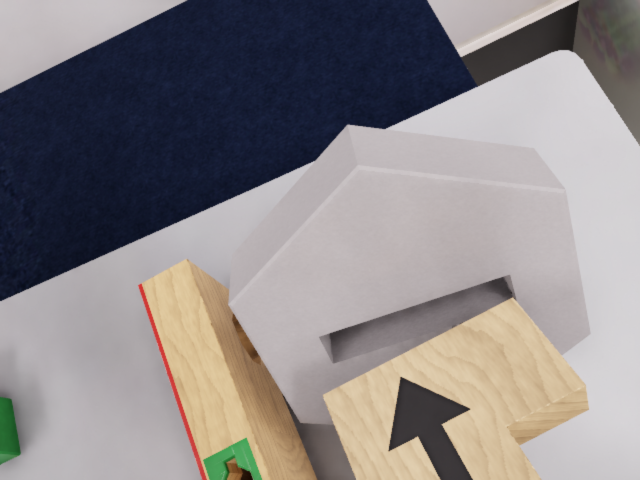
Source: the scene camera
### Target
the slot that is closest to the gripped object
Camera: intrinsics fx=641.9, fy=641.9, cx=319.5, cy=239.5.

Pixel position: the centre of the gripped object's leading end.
(422, 357)

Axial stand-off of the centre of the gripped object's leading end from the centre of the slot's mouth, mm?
22.6 mm

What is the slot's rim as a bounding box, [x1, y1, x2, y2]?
[318, 274, 517, 363]

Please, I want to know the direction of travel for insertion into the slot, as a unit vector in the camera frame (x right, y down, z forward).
[-0.07, -0.56, 0.82]

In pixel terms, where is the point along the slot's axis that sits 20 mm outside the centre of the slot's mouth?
(429, 359)

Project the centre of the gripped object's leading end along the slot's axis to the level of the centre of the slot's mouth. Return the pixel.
(410, 313)

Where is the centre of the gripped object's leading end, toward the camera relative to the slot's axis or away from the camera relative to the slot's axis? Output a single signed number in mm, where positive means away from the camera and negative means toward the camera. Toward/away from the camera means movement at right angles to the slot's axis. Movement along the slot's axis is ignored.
-4.5

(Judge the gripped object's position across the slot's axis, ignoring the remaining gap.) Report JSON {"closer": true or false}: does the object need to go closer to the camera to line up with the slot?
{"closer": false}

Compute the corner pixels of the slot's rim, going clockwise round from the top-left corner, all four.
(318, 336), (510, 274), (517, 304), (332, 363)

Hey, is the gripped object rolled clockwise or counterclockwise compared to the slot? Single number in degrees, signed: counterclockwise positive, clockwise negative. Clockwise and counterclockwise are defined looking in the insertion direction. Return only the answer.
+1

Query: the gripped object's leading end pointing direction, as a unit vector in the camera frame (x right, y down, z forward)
[-0.30, -0.57, 0.76]

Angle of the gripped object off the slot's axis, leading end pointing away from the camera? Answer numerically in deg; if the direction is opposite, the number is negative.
-6

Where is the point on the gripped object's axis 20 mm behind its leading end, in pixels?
(449, 401)

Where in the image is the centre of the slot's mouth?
(417, 320)
